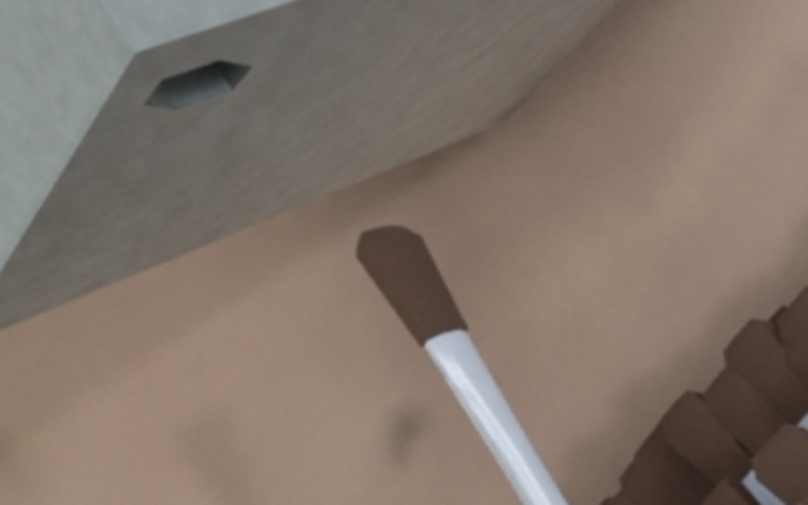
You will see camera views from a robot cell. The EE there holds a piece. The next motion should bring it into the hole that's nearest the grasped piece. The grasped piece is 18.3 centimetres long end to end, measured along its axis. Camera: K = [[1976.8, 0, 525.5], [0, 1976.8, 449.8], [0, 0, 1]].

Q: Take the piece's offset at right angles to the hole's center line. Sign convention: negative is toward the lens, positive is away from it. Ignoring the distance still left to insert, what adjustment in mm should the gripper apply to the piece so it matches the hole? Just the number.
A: -7

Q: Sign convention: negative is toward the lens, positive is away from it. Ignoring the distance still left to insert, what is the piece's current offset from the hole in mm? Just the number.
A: 7

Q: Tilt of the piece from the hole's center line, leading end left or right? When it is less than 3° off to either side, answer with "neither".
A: neither

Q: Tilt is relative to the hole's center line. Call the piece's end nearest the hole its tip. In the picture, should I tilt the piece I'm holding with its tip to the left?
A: Yes

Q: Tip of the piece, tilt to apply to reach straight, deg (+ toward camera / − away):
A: 7°

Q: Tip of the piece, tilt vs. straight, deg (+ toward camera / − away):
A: -7°
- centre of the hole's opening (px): (198, 85)
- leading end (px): (379, 230)
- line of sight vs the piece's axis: 71°
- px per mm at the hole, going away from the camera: 4.3
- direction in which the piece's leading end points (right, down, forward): [-0.51, -0.84, 0.20]
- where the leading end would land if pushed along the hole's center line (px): (273, 69)
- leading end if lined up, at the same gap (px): (308, 254)
